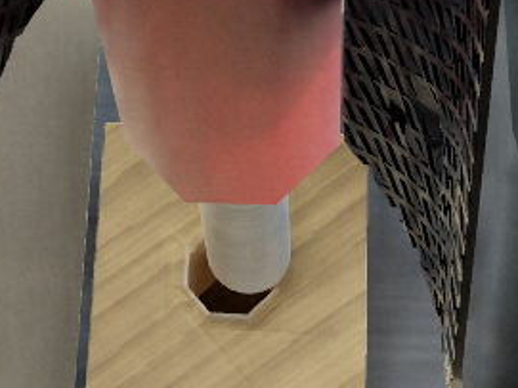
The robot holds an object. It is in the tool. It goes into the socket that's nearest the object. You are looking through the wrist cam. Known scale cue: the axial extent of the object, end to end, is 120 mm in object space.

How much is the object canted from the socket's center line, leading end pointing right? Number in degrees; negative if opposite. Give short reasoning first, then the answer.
Leading end at [248, 253]
50 mm back along its center line: [228, 57]
If it were straight, that would be at [235, 128]
The difference has a component of 5.3 px left
At about 12.48 px/mm, that's 5.3 / 12.48 = 0.4 mm
Its rear end leans asin(0.4 / 50) = 0° that way
Answer: 0
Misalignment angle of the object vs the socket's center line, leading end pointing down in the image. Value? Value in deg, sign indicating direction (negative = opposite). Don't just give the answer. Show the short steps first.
Leading end at [248, 253]
50 mm back along its center line: [228, 57]
If it were straight, that would be at [235, 128]
The difference has a component of 72.3 px up in the image
At about 12.31 px/mm, that's 72.3 / 12.31 = 5.9 mm
Its rear end leans asin(5.9 / 50) = 7° that way, so its leading end points down in the image
Answer: 7
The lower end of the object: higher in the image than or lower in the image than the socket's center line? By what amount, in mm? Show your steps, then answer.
Leading end at [248, 253], socket at [229, 263]
Gap along the axis ≈ 17.8 mm
Pushed straight in, it lands at [252, 285]
Its miss has a component of 22.4 px down in the image
Scale that way ≈ 9.37 px/mm
Offset = 22.4 / 9.37 = 2.4 mm
Answer: lower, 2.4 mm
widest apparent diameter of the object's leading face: 84 px
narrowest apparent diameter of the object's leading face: 82 px
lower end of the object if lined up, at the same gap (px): [224, 229]
